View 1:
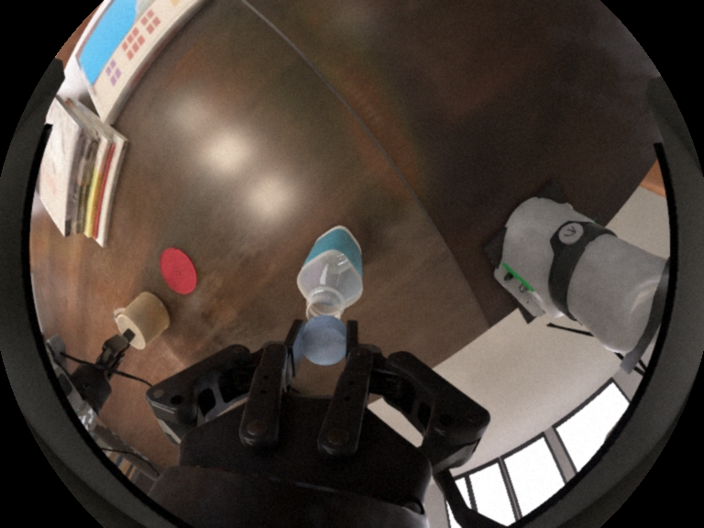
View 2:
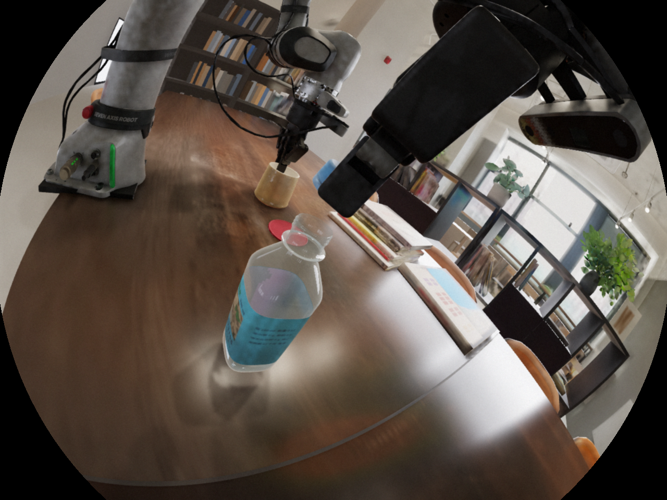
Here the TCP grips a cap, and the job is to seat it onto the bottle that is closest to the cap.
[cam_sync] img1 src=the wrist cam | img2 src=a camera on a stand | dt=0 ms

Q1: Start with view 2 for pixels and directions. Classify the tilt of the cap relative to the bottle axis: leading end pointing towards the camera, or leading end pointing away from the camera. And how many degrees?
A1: 3° away
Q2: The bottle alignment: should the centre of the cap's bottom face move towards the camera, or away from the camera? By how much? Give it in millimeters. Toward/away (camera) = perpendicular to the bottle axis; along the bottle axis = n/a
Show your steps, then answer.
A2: View 2: leading end at [333, 195], bottle at [315, 225]
View 1: leading end at [325, 335], bottle at [323, 315]
Let g be the gap along the axis, d the offset away from view 2's camera, and s the offset to the right in view 2
s ≈ 0.3 mm
In view 2 it looks 20.3 mm out along the axis: 0.92 g + 0.39 d = 20.3
In view 1 it looks 4.6 mm across the axis (right is positive): -0.97 d - 0.24 s = 4.6
Solving: g = 24.1 mm, d = -4.8 mm
=> 4.8 mm away
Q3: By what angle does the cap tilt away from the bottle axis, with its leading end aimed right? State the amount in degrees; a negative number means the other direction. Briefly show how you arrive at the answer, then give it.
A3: Leading end at [333, 195]
10 mm back along its center line: [344, 183]
If it were straight, that would be at [341, 180]
The difference has a component of 3.6 px right
At about 1.77 px/mm, that's 3.6 / 1.77 = 2.0 mm
Its tail end leans asin(2.0 / 10) = 12° that way, so its leading end points left
=> -12
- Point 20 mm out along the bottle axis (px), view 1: [319, 331]
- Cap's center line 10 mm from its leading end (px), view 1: [324, 342]
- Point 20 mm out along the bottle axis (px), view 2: [330, 198]
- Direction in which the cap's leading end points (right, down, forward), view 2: [-0.65, 0.62, 0.44]
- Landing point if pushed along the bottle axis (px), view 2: [313, 228]
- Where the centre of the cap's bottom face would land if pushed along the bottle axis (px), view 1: [329, 315]
